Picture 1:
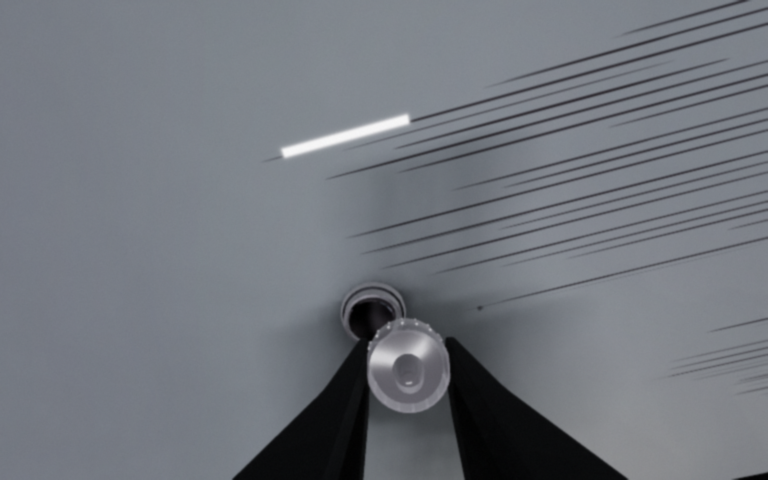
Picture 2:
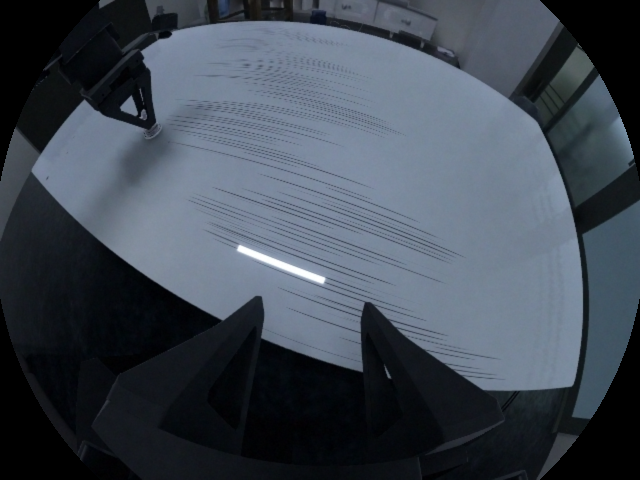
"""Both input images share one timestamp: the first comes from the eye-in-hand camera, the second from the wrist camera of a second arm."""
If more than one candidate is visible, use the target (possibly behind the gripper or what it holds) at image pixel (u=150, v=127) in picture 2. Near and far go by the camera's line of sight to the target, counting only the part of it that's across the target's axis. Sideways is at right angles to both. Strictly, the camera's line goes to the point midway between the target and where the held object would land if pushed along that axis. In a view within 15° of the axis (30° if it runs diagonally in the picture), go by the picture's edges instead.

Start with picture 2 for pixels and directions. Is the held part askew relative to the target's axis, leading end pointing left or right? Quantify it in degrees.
20° left
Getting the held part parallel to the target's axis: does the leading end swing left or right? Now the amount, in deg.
20° right
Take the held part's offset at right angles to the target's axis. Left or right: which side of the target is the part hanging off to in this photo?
left
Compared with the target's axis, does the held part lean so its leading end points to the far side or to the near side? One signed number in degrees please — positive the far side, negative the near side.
-8
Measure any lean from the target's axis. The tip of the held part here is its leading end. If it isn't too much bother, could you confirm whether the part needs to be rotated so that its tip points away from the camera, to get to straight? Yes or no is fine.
Yes
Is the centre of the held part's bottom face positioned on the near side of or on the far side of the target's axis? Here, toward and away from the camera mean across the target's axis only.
near side
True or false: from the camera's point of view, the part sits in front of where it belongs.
True
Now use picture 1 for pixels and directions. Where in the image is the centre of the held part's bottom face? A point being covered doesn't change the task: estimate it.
(406, 357)
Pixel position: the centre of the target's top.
(371, 322)
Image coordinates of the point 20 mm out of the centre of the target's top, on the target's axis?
(370, 352)
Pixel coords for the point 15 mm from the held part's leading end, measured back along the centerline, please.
(408, 372)
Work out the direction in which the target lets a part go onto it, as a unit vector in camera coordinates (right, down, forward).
[-0.02, -0.26, 0.97]
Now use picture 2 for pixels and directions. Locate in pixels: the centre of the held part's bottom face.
(146, 126)
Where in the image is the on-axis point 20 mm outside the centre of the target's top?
(144, 117)
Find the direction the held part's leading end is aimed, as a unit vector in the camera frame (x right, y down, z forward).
[-0.22, 0.63, 0.74]
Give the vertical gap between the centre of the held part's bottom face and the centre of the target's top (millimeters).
14.0
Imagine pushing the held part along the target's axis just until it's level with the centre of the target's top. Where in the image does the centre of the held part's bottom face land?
(150, 133)
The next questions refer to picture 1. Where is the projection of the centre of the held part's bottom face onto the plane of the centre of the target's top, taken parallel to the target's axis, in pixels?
(403, 336)
